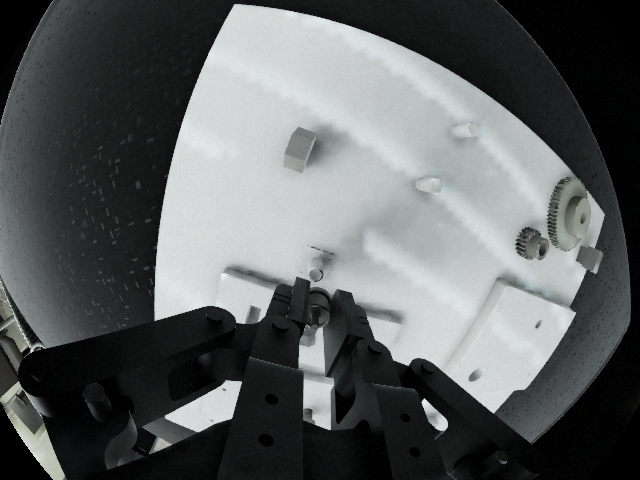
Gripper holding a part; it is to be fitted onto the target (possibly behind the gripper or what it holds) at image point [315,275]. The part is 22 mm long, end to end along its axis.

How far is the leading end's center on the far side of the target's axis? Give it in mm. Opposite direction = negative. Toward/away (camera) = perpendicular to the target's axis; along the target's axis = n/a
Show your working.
Leading end at (316, 299), target at (315, 275)
Gap along the axis ≈ 8.8 mm
Pushed straight on, it lands at (316, 291)
Its miss has a component of 16.3 px away from the camera
Scale that way ≈ 1.73 px/mm
Offset = 16.3 / 1.73 = 9.4 mm
=> 9.4
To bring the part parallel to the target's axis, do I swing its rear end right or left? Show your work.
Leading end at (316, 299)
20 mm back along its center line: (314, 324)
If it were straight, that would be at (316, 322)
The difference has a component of 1.6 px left
At about 2.37 px/mm, that's 1.6 / 2.37 = 0.7 mm
Its rear end leans asin(0.7 / 20) = 2° that way, so its leading end points right
=> Right
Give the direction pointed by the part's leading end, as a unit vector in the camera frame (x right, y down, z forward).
[0.01, -0.32, 0.95]
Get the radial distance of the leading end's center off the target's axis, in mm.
9.4 mm
